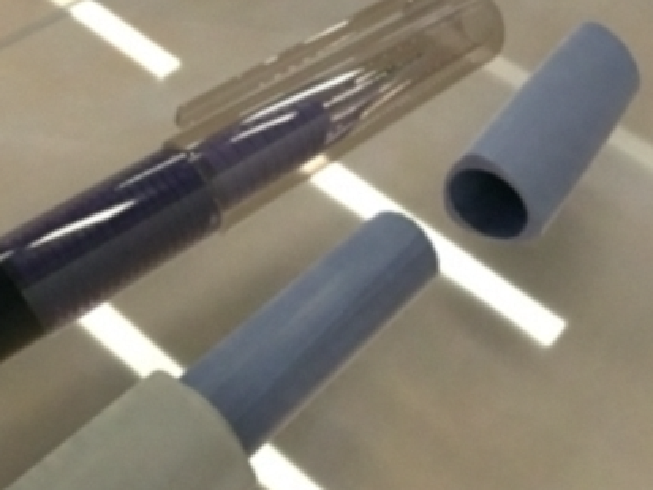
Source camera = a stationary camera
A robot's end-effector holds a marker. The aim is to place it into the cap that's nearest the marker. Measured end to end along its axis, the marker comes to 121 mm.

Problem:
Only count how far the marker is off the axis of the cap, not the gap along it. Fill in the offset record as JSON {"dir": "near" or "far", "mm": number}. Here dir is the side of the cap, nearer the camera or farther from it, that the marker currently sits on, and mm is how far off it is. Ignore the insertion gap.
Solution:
{"dir": "near", "mm": 3}

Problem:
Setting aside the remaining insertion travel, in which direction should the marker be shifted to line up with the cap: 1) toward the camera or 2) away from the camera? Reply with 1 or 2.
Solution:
2

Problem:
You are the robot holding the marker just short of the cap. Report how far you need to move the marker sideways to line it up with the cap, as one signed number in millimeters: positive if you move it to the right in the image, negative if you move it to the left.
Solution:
+4 mm

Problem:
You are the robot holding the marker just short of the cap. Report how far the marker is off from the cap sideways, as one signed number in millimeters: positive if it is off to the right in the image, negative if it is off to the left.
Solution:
-4 mm

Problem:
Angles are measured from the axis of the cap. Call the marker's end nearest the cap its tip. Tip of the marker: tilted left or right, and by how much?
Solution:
Right by 7°

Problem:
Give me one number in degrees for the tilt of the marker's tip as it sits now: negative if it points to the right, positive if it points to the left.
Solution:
-7°

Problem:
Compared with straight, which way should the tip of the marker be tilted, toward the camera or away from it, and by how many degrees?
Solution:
Toward the camera, 3°

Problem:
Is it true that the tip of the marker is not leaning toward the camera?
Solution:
Yes
